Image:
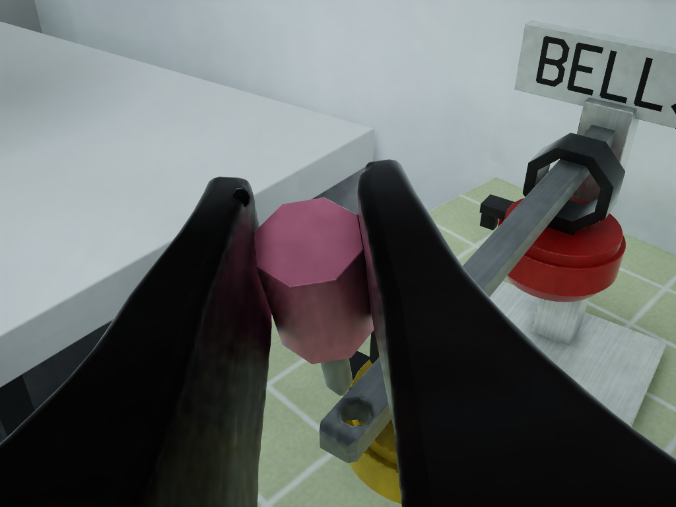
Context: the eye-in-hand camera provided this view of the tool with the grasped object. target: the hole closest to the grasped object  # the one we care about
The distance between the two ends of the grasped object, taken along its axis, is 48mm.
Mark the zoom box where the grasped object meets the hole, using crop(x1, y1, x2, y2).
crop(180, 180, 490, 490)
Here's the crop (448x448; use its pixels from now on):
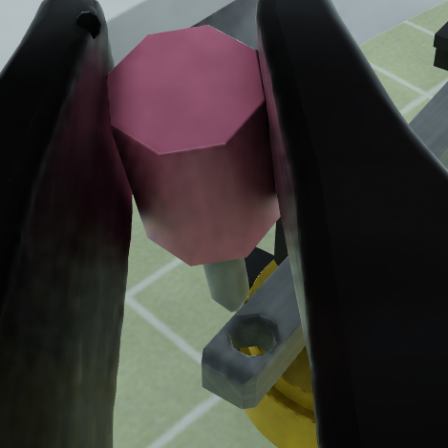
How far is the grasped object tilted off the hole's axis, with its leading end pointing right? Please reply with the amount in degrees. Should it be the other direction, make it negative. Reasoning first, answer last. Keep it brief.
Leading end at (233, 305)
30 mm back along its center line: (207, 185)
If it were straight, that would be at (237, 124)
The difference has a component of 27.2 px left
At about 8.83 px/mm, that's 27.2 / 8.83 = 3.1 mm
Its rear end leans asin(3.1 / 30) = 6° that way, so its leading end points right
Final answer: 6
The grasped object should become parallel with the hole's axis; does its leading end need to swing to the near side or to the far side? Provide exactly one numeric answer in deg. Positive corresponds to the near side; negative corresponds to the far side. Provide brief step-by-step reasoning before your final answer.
If it were straight, the grasped object would be seen about 43° from end-on
It's seen about 26° from end-on
Its rear end leans 43 - 26 = 17° to the near side, so its leading end points to the far side
Final answer: 17
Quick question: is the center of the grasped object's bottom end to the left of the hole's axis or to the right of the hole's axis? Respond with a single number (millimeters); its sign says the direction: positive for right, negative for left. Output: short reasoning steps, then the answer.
Leading end at (233, 305), hole at (252, 334)
Gap along the axis ≈ 10.4 mm
Pushed straight in, it lands at (232, 357)
Its miss has a component of 19.6 px left
Scale that way ≈ 7.07 px/mm
Offset = 19.6 / 7.07 = 2.8 mm
Final answer: -2.8
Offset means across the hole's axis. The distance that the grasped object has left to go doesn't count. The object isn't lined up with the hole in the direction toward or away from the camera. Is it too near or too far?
Too near
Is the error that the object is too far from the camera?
No
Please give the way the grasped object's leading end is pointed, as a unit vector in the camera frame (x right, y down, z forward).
[0.10, 0.60, 0.80]
